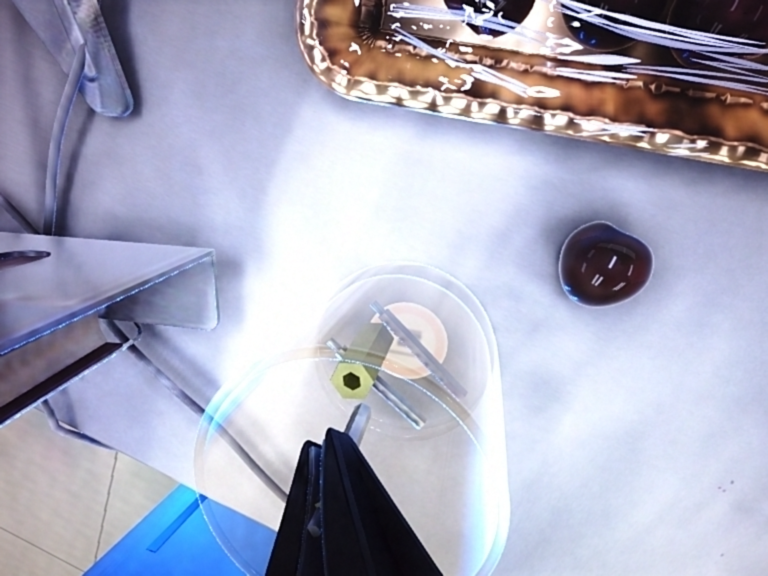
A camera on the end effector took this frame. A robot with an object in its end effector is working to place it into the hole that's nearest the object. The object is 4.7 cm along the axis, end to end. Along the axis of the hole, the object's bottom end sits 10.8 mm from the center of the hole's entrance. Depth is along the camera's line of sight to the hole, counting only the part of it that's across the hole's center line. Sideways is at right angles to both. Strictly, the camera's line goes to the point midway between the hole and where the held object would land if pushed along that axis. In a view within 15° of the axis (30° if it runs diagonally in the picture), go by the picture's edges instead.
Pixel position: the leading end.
(363, 410)

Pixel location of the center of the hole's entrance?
(351, 381)

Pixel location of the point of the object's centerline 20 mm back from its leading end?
(346, 451)

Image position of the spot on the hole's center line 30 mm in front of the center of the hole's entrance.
(322, 434)

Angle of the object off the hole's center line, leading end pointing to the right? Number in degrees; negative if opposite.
-1.2

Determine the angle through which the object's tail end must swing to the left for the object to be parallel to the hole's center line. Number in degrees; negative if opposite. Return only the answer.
1.2

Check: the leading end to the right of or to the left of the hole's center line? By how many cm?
right, 0.7 cm

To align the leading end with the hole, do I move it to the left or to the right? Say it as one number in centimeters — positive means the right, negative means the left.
-0.7

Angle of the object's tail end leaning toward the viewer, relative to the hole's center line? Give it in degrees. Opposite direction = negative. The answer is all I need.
-0.6

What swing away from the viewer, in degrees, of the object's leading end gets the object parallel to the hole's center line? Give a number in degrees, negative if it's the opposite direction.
0.6

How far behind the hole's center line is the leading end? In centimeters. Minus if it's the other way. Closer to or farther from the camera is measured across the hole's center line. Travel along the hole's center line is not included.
0.1
